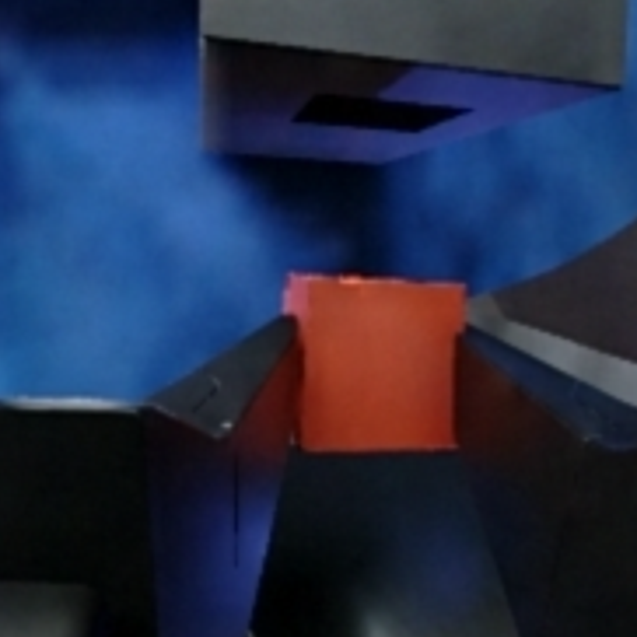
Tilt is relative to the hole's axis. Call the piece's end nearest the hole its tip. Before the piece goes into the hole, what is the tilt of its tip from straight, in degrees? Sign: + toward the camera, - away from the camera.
-5°

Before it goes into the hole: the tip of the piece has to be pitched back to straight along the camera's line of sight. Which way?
Toward the lens

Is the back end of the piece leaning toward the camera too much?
Yes
